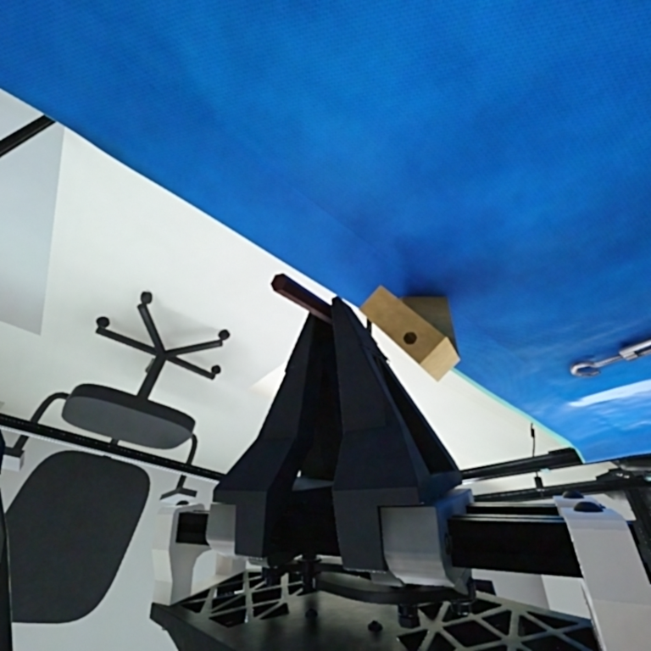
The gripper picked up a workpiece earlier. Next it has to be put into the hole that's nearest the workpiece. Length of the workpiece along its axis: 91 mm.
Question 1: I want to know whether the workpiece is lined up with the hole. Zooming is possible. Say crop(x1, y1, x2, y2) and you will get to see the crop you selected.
crop(330, 290, 430, 390)
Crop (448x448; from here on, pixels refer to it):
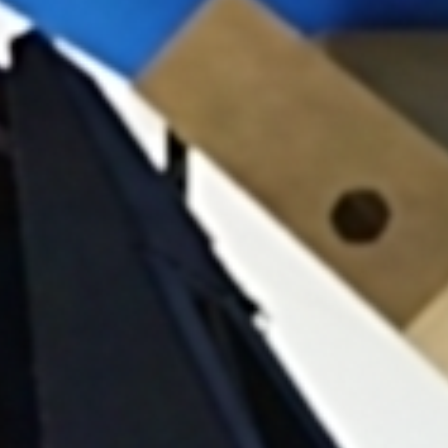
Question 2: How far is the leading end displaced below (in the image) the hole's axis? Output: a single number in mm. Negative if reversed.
4.6
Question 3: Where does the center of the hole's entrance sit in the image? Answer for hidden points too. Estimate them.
(359, 216)
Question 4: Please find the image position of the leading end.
(216, 241)
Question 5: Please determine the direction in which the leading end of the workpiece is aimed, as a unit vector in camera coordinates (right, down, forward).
[0.50, 0.27, 0.82]
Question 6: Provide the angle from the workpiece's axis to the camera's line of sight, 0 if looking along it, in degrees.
25°
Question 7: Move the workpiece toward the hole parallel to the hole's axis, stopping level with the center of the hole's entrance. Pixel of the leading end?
(247, 266)
